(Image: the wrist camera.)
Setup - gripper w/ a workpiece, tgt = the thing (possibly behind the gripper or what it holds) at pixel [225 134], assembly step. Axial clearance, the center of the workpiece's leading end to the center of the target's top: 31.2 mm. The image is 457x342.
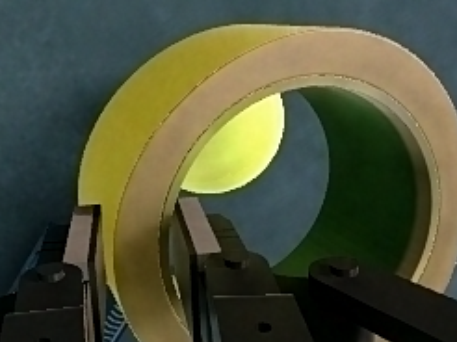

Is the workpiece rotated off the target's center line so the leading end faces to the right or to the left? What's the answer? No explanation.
Left

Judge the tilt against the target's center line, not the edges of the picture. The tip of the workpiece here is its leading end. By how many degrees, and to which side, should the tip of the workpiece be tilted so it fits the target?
10° to the right

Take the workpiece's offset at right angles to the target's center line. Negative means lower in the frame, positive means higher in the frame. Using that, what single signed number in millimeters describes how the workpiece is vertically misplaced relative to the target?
-8.9 mm

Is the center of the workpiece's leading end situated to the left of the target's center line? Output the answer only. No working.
Yes

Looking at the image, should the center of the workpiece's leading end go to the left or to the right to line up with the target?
Right
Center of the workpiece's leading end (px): [229, 179]
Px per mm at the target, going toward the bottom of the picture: 2.5
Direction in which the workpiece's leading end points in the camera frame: [-0.24, -0.20, 0.95]
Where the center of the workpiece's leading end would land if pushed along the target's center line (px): [209, 156]
